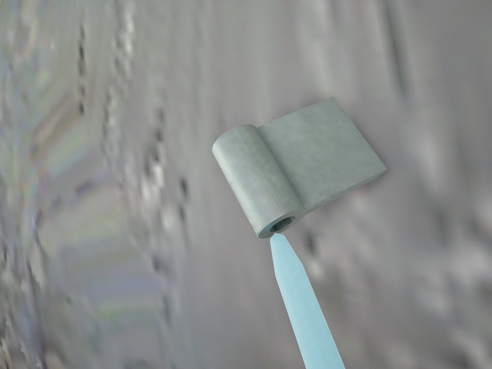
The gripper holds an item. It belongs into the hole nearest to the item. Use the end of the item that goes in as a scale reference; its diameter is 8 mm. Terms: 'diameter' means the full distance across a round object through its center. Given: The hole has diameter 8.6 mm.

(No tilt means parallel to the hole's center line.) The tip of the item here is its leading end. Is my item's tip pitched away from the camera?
Yes.
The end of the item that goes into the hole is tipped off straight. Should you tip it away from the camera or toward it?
toward
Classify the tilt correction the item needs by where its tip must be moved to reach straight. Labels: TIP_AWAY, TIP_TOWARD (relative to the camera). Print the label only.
TIP_TOWARD
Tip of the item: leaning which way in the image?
Right
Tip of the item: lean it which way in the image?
Left
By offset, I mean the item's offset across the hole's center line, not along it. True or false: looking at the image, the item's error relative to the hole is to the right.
False
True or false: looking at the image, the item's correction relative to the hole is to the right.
True
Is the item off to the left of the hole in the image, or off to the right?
It's off to the left.
